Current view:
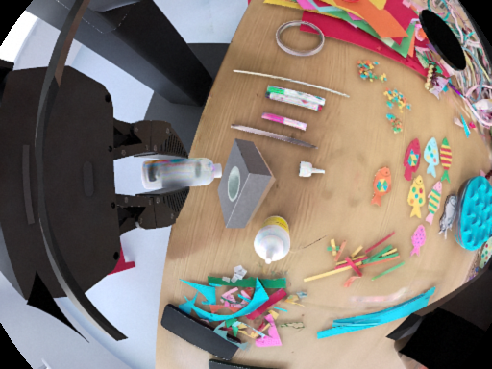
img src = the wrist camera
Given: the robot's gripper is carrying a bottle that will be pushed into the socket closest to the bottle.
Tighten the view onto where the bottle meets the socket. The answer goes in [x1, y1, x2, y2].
[90, 70, 260, 240]
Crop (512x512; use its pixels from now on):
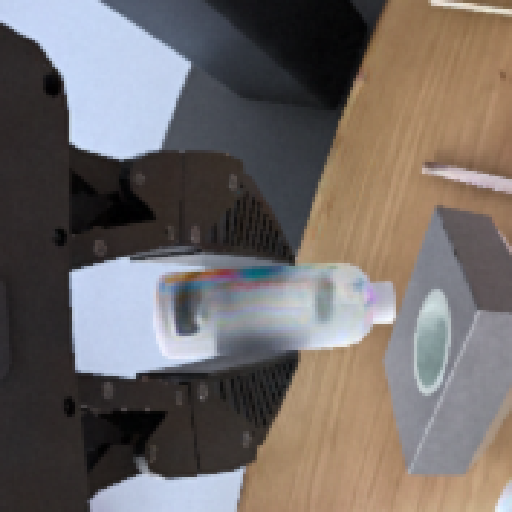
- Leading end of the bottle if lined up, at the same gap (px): x=397, y=338
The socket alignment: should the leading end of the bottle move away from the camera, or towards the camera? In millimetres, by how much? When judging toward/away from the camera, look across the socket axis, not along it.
Can't tell exactly from this view: somewhere between 24 mm towards and 10 mm towards. A closer look or another angle would help.
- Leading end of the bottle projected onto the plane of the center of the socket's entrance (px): x=422, y=306
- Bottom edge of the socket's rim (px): x=425, y=386
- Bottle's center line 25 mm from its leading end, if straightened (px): x=326, y=294
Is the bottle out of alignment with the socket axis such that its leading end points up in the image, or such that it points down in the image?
Up
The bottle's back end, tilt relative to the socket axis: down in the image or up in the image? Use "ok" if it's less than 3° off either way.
Down
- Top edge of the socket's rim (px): x=435, y=297
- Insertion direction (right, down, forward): [0.91, 0.09, 0.40]
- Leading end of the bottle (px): x=391, y=302
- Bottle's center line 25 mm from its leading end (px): x=325, y=305
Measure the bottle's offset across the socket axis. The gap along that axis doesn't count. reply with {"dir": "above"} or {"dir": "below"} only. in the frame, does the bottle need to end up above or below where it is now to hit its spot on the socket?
{"dir": "below"}
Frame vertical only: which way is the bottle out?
Toward the top
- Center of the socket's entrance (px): x=430, y=342
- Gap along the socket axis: 13 mm
